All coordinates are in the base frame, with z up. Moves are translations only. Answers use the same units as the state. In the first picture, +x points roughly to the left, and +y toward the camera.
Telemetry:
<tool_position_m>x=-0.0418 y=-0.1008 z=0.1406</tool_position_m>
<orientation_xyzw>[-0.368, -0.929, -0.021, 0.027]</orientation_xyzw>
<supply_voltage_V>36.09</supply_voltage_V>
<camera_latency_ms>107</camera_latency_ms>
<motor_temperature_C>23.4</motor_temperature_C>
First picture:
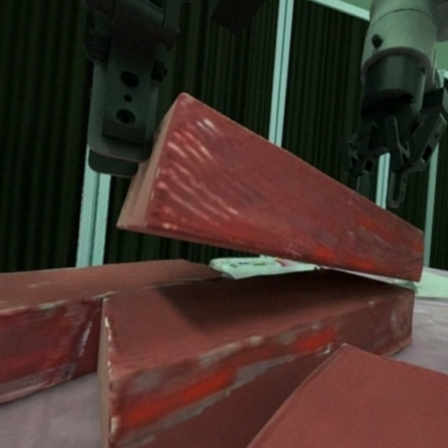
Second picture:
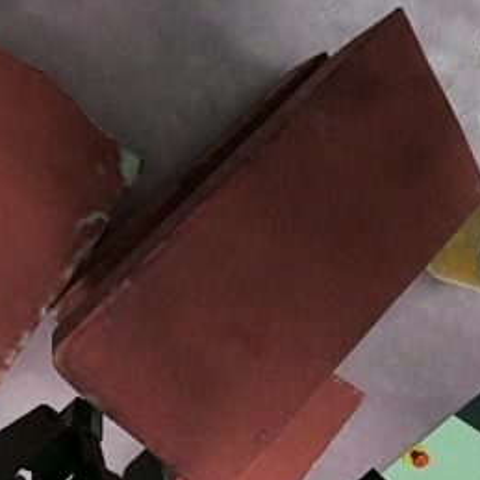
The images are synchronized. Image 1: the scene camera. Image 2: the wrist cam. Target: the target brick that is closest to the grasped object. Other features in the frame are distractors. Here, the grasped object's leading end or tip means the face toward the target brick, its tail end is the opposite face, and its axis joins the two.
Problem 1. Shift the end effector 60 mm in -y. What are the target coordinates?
x=-0.0418 y=-0.1608 z=0.1406
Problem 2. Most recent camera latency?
107 ms
